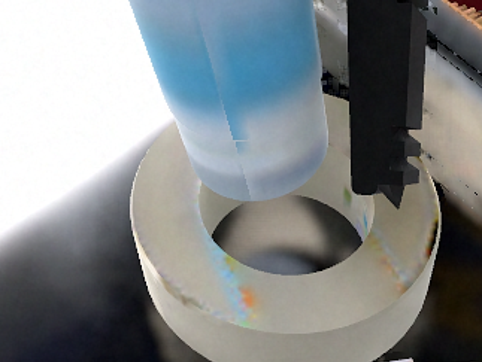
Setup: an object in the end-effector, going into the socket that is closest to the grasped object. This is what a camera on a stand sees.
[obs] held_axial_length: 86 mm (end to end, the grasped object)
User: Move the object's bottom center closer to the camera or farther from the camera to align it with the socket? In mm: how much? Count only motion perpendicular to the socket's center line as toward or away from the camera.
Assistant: closer, 5.8 mm
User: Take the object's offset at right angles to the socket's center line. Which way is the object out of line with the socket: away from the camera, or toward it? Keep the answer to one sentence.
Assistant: It is out of line away from the camera.
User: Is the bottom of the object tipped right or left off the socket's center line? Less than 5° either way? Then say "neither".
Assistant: right
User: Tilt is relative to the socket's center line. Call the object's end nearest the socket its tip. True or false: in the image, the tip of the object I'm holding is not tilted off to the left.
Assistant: True
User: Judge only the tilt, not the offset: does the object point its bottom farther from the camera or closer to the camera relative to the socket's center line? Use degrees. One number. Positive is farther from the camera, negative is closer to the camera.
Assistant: +2.4
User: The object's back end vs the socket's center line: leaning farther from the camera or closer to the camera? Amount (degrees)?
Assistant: closer, 2.4°
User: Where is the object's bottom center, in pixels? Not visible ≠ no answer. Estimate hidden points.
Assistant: (258, 143)
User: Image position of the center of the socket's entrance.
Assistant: (287, 202)
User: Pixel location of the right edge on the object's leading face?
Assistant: (328, 136)
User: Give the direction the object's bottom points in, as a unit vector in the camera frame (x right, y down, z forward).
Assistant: [0.05, 0.41, 0.91]
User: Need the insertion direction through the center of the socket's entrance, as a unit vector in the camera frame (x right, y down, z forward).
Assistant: [-0.06, 0.45, 0.89]
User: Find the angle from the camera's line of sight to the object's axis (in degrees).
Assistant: 37.7°
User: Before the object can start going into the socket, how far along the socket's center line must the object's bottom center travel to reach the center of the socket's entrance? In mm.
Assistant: 7.2 mm
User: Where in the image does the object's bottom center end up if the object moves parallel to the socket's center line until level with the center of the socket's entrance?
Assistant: (260, 172)
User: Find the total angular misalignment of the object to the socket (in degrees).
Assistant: 7.0°
